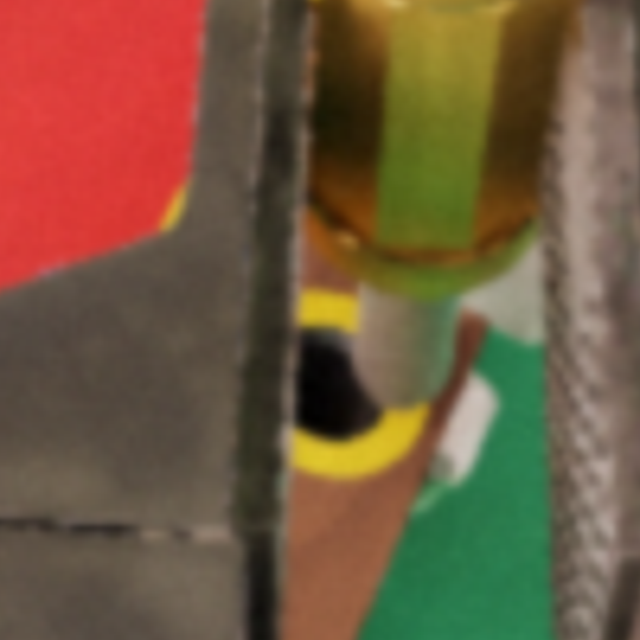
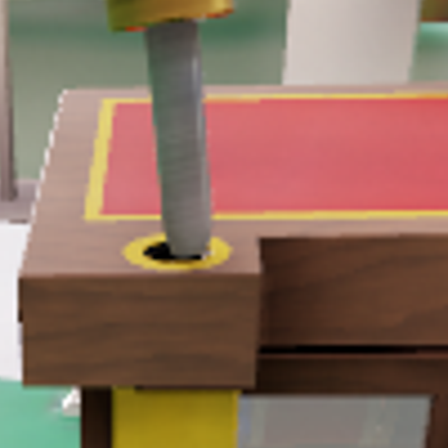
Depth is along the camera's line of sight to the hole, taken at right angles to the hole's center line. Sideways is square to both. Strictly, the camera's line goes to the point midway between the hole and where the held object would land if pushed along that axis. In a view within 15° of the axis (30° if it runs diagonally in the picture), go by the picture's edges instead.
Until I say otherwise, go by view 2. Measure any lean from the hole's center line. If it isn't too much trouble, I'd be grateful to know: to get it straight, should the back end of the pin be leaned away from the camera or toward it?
Toward
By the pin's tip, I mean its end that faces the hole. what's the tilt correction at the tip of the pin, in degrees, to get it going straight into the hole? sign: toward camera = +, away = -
-12°
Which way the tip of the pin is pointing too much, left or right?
It points too much to the right.
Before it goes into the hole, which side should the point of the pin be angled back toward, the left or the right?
It should be angled back toward the left.
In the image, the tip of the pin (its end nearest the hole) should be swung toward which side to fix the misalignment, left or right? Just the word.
left
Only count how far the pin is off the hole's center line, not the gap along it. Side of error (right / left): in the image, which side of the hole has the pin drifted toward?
Right
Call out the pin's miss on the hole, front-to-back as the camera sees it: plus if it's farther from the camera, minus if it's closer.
-4 mm
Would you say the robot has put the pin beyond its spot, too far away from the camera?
No
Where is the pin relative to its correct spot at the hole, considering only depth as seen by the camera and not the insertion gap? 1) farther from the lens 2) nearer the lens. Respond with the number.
2
